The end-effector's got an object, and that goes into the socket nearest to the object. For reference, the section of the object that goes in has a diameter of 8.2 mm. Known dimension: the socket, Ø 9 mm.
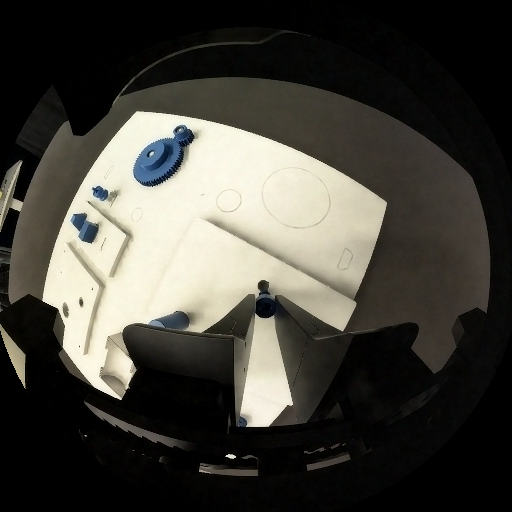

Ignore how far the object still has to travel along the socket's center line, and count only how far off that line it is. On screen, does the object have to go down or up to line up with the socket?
Up
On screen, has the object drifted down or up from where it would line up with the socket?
Down
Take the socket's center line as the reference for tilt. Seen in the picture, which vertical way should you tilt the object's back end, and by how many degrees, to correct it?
Up, 11°
